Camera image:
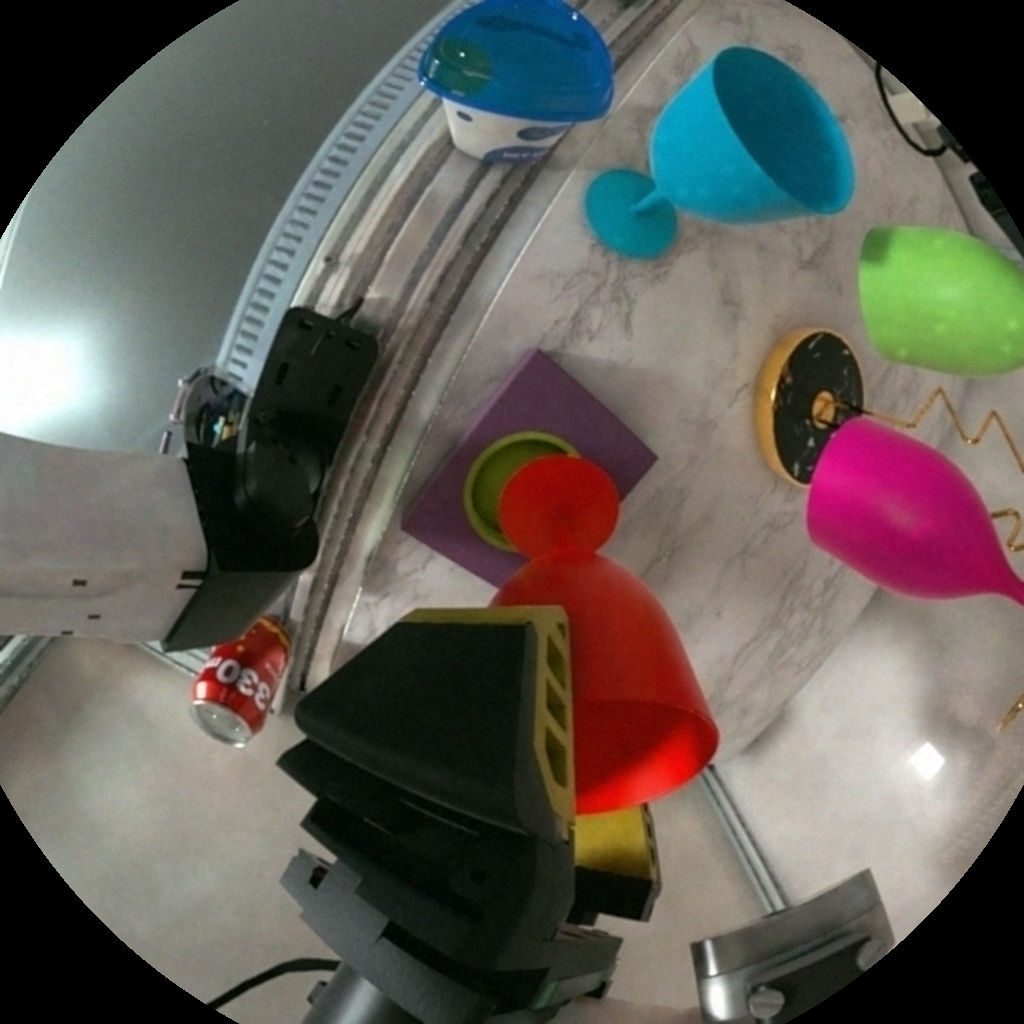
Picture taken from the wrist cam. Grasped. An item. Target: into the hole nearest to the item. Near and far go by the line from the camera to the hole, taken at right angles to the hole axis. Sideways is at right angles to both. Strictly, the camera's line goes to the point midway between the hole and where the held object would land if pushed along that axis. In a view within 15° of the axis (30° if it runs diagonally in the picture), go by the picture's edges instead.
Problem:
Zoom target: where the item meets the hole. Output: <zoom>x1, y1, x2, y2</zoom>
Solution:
<zoom>380, 340, 900, 860</zoom>
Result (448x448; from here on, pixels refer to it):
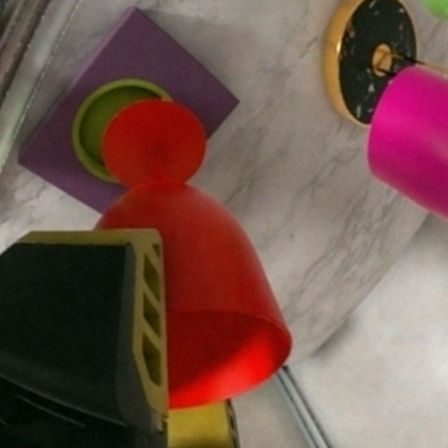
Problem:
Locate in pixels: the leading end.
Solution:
[154, 148]
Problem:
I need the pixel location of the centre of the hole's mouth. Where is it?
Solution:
[128, 133]
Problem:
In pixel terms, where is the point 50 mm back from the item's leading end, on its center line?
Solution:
[159, 188]
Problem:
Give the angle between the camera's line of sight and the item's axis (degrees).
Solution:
28°
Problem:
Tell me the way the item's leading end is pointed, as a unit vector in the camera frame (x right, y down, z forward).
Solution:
[0.05, -0.47, 0.88]
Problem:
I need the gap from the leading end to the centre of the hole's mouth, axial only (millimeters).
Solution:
27.4 mm
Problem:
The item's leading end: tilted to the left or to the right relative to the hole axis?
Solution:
right
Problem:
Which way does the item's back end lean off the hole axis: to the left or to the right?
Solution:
left
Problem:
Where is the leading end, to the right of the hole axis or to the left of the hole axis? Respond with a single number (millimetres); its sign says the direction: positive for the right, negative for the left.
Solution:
11.3
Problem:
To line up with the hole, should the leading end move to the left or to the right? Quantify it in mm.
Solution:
left, 11.3 mm
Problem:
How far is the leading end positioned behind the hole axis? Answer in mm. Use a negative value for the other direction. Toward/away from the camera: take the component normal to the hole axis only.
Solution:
8.5
